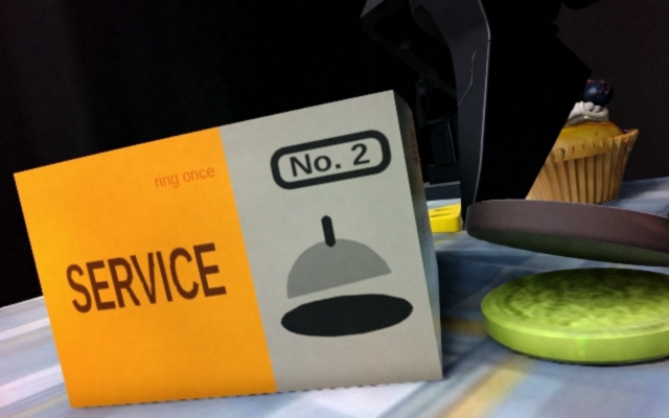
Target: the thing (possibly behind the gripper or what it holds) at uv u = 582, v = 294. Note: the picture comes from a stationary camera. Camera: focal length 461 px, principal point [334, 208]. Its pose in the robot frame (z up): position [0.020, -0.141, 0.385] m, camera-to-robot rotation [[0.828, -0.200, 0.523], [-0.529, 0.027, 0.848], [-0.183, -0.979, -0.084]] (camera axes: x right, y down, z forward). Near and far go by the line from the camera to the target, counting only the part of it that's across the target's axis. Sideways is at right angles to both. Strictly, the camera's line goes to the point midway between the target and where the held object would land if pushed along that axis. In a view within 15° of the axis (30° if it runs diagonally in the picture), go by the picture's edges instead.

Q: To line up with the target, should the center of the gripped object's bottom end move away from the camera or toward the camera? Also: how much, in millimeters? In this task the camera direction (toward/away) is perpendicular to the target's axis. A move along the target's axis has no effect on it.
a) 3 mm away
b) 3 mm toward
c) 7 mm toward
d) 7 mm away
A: a

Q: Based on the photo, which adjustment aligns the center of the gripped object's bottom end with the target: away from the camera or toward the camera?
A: Away

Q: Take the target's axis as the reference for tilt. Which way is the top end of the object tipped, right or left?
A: It's tipped right.

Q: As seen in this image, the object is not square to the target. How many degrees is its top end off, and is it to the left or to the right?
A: 14 degrees, to the right

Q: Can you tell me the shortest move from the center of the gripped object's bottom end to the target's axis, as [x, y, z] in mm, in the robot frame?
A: [2.9, 0.4, 0.0]

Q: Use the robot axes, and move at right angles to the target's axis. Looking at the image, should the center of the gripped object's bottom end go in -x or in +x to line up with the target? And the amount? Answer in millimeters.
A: +x, 3 mm

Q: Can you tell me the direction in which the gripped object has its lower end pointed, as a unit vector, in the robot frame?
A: [-0.40, 0.03, -0.92]

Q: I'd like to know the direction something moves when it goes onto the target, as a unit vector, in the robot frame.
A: [0.00, 0.00, -1.00]

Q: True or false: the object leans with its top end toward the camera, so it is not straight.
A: False

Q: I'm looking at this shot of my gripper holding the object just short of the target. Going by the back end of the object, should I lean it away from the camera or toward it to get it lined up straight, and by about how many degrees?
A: Toward the camera, 19°
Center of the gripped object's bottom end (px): [569, 249]
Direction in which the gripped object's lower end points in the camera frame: [-0.18, 0.98, -0.10]
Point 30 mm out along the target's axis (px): [562, 161]
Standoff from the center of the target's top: 11 mm
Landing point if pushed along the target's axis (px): [576, 298]
